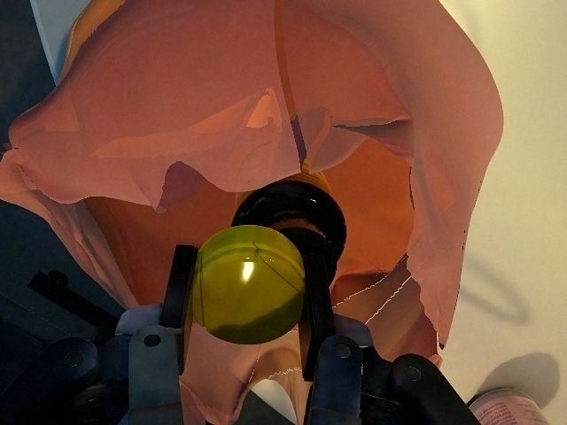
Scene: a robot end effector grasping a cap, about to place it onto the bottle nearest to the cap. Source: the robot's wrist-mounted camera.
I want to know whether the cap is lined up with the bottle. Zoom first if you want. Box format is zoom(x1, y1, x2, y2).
zoom(60, 70, 380, 390)
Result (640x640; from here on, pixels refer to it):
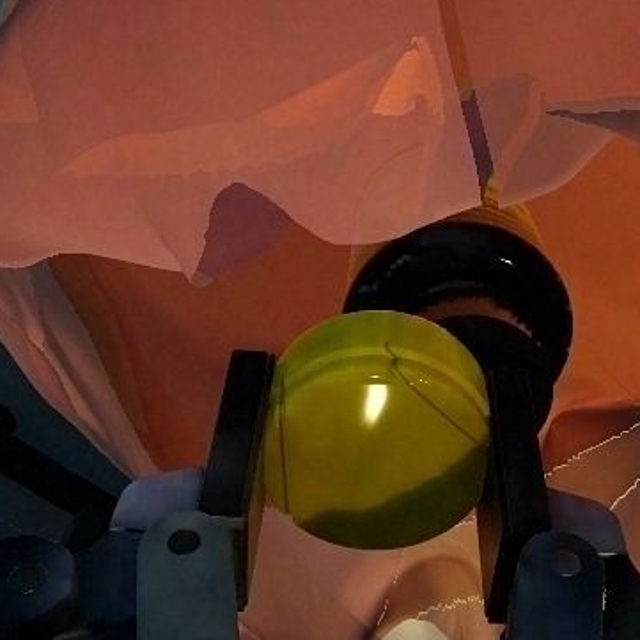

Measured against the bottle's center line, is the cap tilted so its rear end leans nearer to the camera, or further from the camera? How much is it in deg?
further, 7.1 deg

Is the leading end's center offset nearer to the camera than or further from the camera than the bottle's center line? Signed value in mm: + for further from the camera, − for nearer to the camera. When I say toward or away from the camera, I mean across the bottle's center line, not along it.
-2

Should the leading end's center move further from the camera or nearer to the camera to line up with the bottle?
further
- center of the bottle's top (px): (467, 394)
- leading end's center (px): (378, 405)
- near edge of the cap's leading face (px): (369, 310)
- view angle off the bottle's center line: 28.5 deg
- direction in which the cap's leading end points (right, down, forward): [-0.04, -0.48, 0.88]
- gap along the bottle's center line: 5 mm
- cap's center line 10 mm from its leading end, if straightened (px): (378, 433)
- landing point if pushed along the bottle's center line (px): (379, 392)
